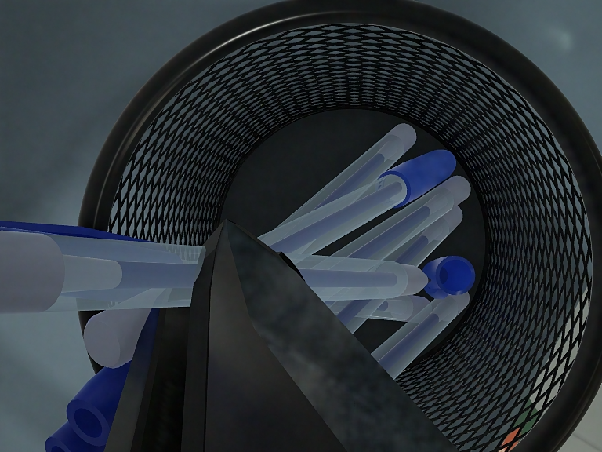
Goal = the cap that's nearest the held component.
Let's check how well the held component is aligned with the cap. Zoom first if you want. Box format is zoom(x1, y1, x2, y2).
zoom(370, 210, 520, 360)
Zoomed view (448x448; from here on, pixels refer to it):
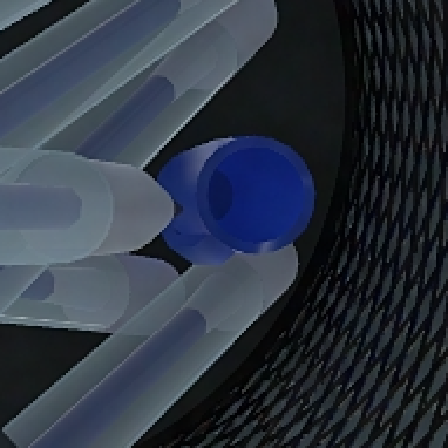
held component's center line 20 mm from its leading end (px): (87, 207)
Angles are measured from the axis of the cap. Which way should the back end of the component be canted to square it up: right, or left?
It should be canted right.
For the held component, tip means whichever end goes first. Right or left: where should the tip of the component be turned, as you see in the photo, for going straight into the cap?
left
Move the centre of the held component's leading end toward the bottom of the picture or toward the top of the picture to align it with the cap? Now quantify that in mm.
1.1 mm up
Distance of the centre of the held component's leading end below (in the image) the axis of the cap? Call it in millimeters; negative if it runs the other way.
1.1
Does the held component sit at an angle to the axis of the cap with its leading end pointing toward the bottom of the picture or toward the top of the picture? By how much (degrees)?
1° down
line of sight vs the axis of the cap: 8°
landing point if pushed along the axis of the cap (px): (175, 209)
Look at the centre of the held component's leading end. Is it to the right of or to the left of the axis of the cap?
left
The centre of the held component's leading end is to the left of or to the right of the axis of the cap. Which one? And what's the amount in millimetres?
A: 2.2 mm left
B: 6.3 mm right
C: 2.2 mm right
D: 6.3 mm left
D
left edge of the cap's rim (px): (207, 195)
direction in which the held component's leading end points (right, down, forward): [0.48, 0.07, 0.88]
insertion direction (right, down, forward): [0.06, 0.06, 1.00]
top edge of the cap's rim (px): (254, 146)
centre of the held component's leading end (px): (179, 209)
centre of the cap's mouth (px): (255, 195)
